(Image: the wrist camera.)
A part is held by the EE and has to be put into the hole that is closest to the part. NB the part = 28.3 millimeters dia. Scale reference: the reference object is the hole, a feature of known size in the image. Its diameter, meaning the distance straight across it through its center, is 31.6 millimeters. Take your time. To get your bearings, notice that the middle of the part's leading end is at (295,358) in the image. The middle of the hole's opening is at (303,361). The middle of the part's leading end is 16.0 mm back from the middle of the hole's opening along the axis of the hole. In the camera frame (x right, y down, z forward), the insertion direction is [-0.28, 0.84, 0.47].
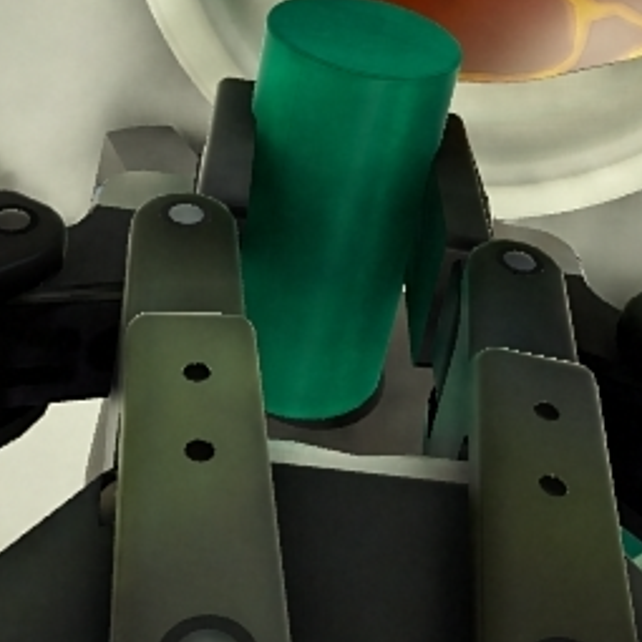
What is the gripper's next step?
Tilt the part's back end 6 deg to the right and 3 deg toward the viewer, pivoting on its leading end. Shift the part 1 mm to the right and 17 mm away from the viewer. Then guide it straight in.
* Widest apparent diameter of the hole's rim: 170 px
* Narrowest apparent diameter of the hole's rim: 120 px
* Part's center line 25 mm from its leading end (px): (322,233)
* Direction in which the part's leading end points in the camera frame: [-0.19, 0.89, 0.42]
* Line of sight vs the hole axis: 47 deg
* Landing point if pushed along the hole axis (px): (272,424)
